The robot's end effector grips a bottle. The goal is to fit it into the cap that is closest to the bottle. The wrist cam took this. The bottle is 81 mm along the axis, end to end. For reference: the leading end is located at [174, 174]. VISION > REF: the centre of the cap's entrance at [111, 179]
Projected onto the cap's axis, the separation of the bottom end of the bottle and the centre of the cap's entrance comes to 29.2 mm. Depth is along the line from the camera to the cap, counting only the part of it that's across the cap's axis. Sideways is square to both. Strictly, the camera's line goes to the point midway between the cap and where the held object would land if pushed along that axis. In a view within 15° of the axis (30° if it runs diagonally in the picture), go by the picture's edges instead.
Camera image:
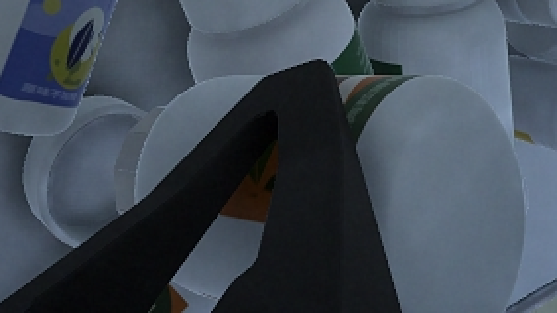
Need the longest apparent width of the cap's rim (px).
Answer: 138

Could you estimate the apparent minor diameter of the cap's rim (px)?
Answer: 110

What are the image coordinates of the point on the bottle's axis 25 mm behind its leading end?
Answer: [241, 185]

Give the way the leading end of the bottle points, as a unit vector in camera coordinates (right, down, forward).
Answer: [-0.66, 0.11, 0.75]

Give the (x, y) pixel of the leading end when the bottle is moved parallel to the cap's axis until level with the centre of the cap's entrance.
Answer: [120, 141]

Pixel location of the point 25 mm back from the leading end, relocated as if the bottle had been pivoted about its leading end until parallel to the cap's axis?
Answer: [232, 210]

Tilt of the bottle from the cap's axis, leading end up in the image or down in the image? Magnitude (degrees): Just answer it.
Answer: 13° down

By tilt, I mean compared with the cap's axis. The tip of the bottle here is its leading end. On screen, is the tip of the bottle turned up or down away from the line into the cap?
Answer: down
